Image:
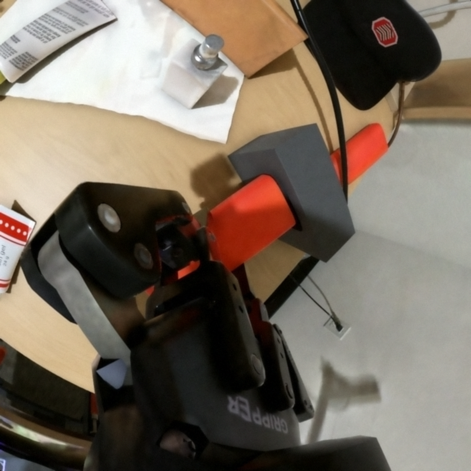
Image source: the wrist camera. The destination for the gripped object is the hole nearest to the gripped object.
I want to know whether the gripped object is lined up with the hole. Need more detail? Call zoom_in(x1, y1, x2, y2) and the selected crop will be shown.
zoom_in(120, 120, 330, 330)
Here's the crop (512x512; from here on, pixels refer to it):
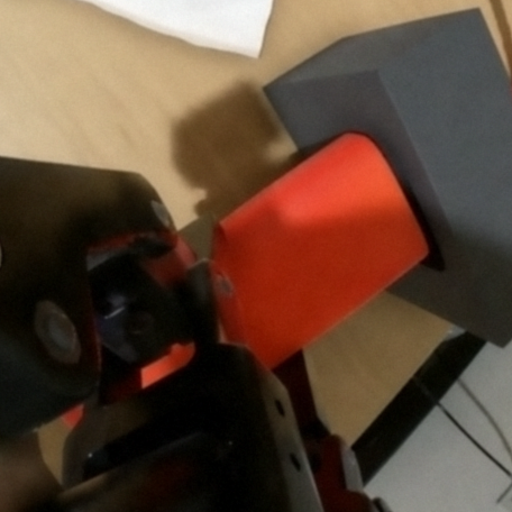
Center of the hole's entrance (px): (403, 212)
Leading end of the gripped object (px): (388, 194)
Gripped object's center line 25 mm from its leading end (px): (318, 245)
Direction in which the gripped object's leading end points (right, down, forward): [0.80, -0.59, 0.11]
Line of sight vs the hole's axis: 66°
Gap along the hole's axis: 3 mm
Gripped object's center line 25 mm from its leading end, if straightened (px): (321, 246)
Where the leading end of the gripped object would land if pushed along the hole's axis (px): (395, 189)
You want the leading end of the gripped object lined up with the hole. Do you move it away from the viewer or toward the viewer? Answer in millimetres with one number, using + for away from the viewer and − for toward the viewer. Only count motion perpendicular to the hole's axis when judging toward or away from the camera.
6
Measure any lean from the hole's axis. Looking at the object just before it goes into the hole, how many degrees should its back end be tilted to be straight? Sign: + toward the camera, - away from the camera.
+4°
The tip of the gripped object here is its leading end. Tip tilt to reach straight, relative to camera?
4° away from the camera.
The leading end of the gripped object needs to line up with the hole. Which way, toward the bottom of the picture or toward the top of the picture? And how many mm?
7 mm down
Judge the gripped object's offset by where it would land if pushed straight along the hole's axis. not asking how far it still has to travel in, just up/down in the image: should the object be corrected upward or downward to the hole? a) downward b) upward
a
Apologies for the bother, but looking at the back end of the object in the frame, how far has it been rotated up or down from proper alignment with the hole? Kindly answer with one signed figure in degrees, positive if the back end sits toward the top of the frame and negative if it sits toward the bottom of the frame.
+2°
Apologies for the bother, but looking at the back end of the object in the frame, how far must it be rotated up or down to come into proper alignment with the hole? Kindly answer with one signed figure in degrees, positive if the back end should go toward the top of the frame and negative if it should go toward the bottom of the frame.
-2°
